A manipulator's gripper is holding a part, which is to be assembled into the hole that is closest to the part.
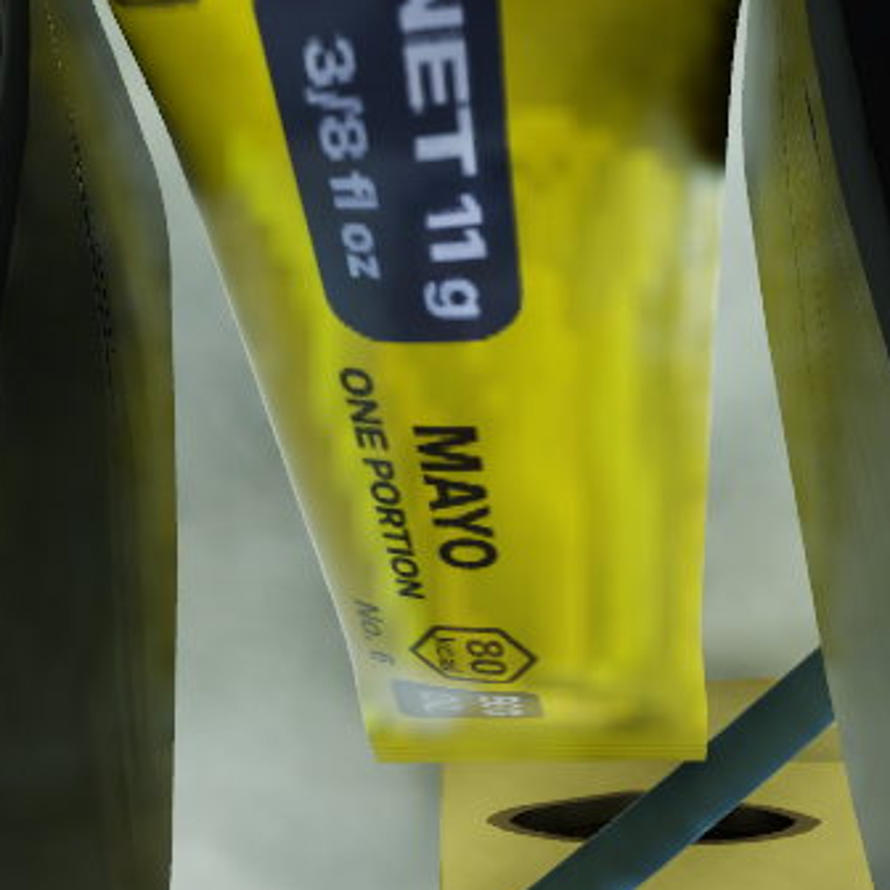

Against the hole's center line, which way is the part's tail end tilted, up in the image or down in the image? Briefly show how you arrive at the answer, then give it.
Leading end at (539, 759)
50 mm back along its center line: (495, 451)
If it were straight, that would be at (513, 585)
The difference has a component of 139.2 px up in the image
At about 14.99 px/mm, that's 139.2 / 14.99 = 9.3 mm
Its tail end leans asin(9.3 / 50) = 11° that way, so its leading end points down in the image
=> Up
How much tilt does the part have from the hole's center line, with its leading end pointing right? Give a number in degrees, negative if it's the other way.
1
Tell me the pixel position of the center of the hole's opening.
(651, 818)
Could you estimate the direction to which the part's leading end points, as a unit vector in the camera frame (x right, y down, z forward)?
[0.15, 0.49, 0.86]
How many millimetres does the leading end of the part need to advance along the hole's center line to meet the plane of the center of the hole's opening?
Hard to tell when looking along the axis: roughly 27 to 46 mm. A side view would settle it.
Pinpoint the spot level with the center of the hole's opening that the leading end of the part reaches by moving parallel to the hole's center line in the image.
(548, 824)
